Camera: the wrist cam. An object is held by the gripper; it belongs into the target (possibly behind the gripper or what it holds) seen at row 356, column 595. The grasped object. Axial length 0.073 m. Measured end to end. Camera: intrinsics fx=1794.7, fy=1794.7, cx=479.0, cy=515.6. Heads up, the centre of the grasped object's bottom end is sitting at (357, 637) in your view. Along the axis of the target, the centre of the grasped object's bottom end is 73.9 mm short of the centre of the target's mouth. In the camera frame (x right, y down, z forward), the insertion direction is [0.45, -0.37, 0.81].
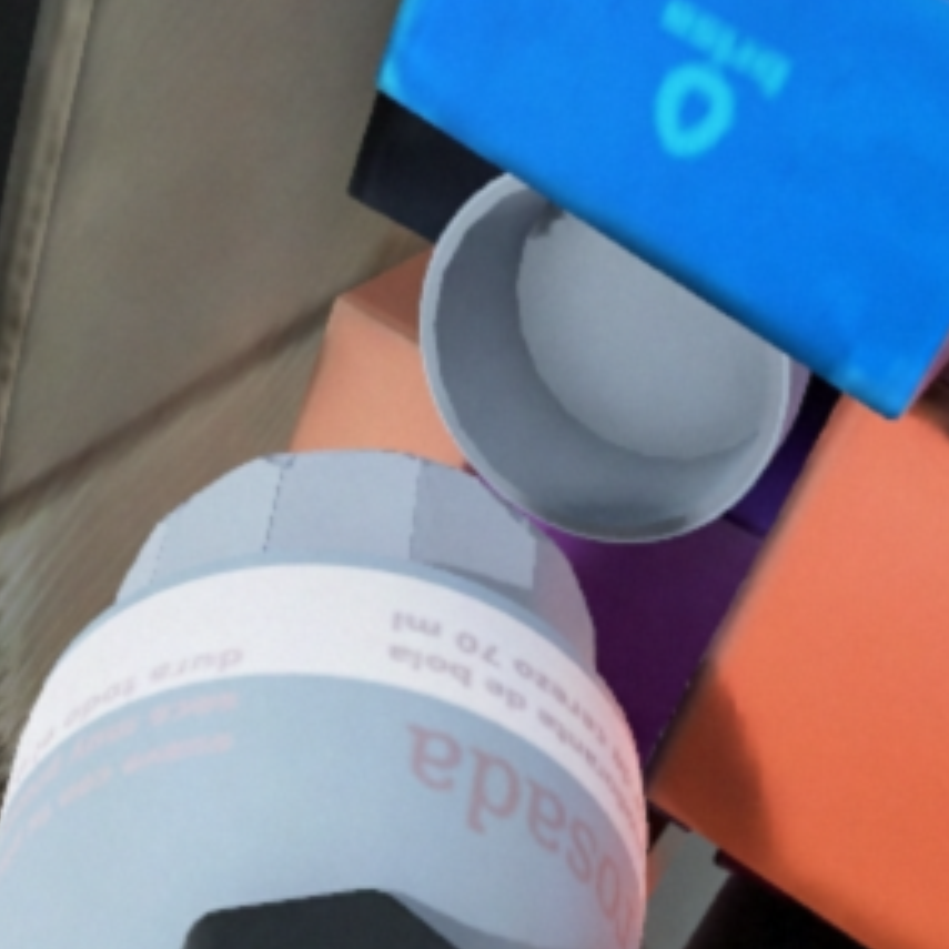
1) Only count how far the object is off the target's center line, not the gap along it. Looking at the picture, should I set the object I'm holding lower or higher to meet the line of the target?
higher

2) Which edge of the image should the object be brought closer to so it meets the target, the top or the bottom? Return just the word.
top

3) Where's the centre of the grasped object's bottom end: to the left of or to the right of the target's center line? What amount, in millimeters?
right, 6.9 mm

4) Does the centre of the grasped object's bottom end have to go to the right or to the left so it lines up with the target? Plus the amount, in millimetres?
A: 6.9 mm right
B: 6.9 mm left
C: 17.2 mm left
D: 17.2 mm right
B

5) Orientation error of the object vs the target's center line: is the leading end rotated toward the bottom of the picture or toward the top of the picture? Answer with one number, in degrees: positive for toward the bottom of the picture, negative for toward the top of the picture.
-11

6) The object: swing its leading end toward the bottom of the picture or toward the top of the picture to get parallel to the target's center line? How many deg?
down, 11°
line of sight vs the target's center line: 30°
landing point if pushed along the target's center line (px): (642, 398)
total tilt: 27°
